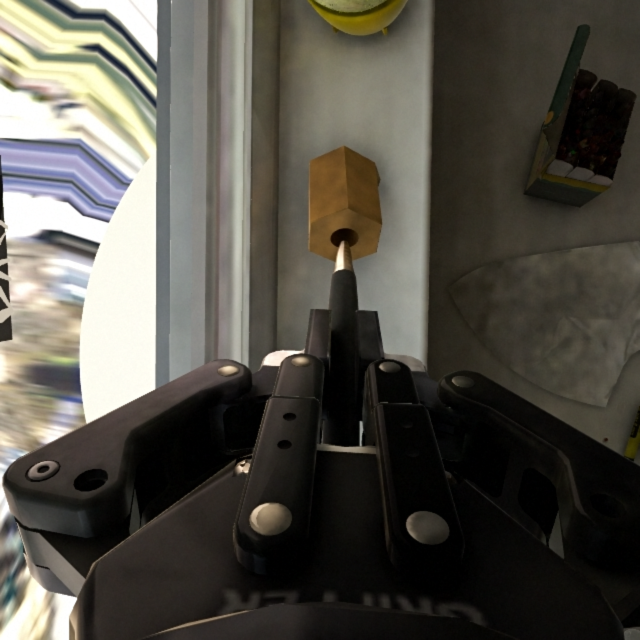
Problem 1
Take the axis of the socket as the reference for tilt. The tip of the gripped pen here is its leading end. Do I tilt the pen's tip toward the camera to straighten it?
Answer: Yes.
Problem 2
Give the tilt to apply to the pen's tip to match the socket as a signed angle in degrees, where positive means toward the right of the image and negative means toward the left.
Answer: -2.5°
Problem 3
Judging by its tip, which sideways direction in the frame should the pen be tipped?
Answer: Left
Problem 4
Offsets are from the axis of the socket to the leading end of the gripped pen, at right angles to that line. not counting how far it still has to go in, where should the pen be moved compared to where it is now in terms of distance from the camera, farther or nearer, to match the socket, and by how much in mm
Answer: nearer, 2 mm
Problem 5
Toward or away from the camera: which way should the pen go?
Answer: Toward the camera
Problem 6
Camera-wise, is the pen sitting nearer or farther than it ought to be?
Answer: farther
